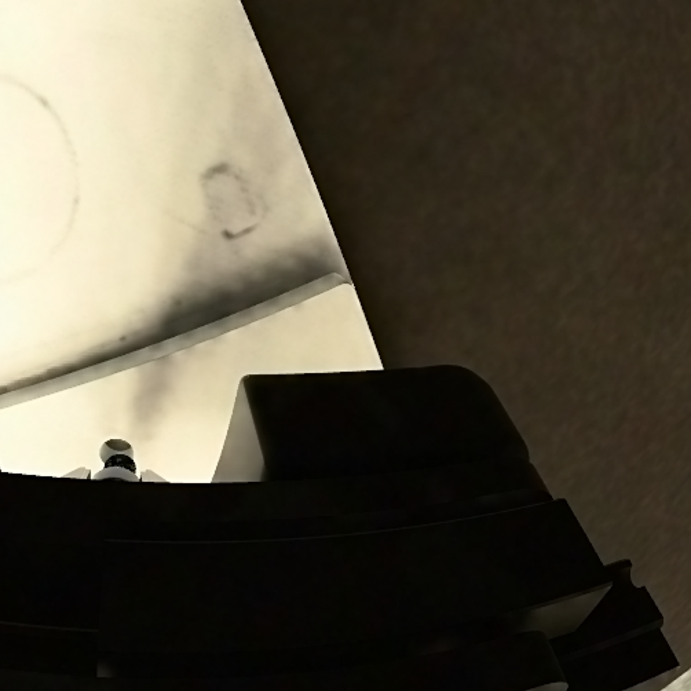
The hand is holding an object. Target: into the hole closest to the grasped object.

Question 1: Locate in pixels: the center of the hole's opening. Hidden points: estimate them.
(116, 453)

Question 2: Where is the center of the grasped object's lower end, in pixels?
(120, 467)

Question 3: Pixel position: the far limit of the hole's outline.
(114, 467)

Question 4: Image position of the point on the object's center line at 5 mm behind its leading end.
(118, 474)

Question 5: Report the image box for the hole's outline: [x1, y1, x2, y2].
[99, 439, 133, 468]

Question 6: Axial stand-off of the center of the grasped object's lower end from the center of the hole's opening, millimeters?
12.5 mm

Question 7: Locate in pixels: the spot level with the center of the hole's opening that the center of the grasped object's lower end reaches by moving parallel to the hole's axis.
(123, 447)

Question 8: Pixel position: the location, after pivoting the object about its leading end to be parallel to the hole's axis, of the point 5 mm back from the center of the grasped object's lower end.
(118, 476)

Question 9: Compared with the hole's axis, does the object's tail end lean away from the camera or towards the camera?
towards

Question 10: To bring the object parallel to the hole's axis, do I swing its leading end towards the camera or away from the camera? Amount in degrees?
towards, 9 degrees

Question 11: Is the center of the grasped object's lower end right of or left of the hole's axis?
right

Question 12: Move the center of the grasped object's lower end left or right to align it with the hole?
left

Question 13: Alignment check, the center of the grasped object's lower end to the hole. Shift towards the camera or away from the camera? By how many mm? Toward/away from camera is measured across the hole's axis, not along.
away, 2.3 mm

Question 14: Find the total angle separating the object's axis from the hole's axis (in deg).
9 degrees
